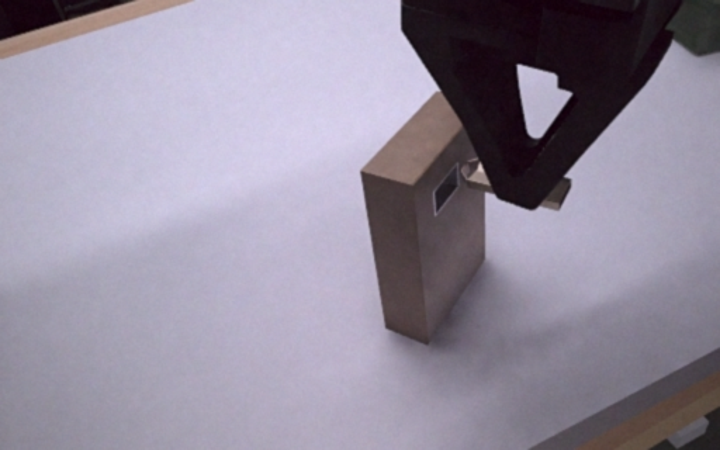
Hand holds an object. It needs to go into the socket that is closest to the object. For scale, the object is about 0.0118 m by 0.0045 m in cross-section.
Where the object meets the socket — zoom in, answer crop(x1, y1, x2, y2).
crop(400, 40, 620, 260)
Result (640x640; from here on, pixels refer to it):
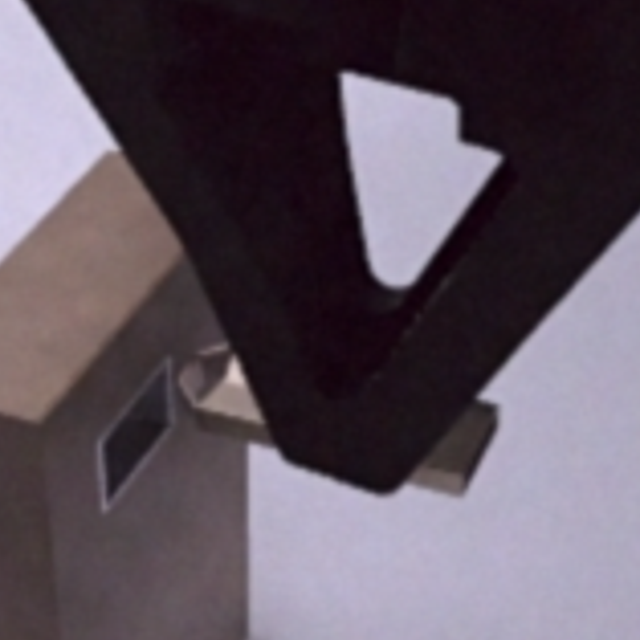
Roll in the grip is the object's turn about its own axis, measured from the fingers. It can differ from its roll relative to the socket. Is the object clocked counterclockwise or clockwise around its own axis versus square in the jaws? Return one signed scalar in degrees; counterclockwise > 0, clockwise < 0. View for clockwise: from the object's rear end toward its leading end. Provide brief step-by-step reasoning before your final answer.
Across its leading end, its midline runs from (174, 399) to (200, 358)
Square in the fingers, that would run from (174, 395) to (200, 362)
So it's rolled about 10° counterclockwise
Final answer: 10
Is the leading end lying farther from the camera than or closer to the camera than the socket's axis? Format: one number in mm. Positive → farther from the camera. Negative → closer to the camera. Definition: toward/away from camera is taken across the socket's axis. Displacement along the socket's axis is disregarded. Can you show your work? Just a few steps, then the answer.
Leading end at (187, 378), socket at (137, 433)
Gap along the axis ≈ 3.0 mm
Pushed straight in, it lands at (166, 373)
Its miss has a component of 11.8 px farther from the camera
Scale that way ≈ 3.02 px/mm
Offset = 11.8 / 3.02 = 3.9 mm
Final answer: 3.9
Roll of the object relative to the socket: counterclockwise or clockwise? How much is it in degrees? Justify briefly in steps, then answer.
Across its leading end, its midline runs from (174, 399) to (200, 358)
Matched to the socket, that would run from (174, 395) to (200, 362)
So it's rolled about 11° counterclockwise
Final answer: Counterclockwise, 11 degrees
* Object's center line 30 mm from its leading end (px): (418, 436)
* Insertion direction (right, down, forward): [-0.84, -0.27, 0.48]
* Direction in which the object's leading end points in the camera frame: [-0.83, -0.27, 0.49]
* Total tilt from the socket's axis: 1 degree
